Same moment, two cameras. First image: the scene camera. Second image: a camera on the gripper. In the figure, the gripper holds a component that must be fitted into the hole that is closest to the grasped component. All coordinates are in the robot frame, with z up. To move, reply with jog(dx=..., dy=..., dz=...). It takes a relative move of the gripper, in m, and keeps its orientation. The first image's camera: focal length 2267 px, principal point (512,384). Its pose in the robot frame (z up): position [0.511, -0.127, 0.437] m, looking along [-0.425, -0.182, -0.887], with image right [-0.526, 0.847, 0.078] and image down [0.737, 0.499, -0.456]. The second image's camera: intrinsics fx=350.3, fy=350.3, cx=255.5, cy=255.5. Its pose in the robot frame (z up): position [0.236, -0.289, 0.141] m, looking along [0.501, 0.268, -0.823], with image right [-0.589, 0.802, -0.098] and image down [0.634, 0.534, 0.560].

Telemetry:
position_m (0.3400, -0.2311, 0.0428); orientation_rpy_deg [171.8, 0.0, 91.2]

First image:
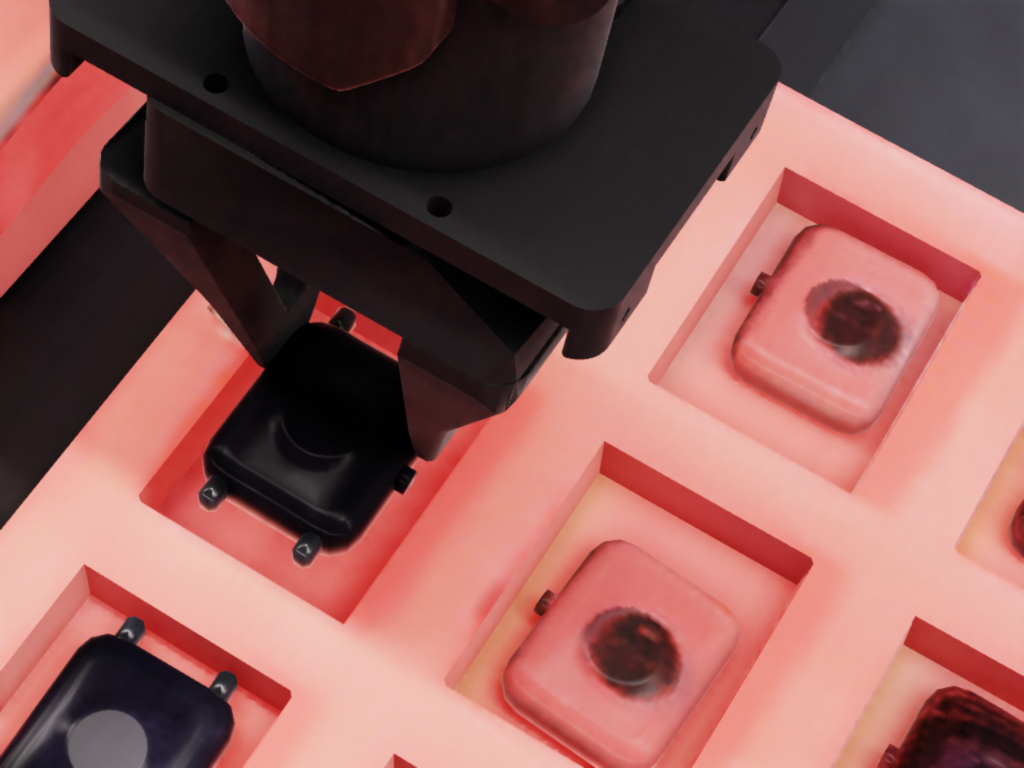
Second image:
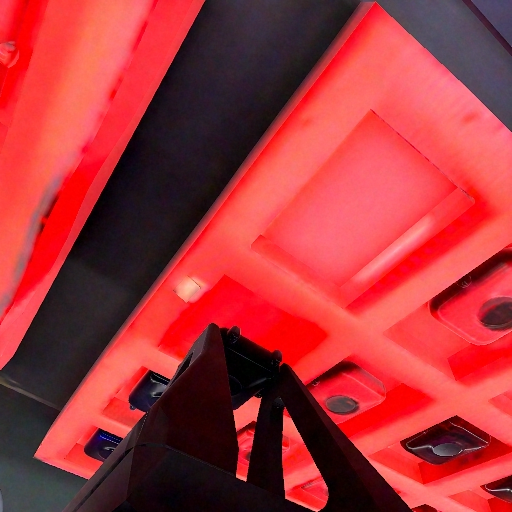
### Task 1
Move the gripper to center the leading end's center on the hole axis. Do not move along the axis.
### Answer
jog(dx=-0.0046, dy=-0.0024, dz=0.0000)
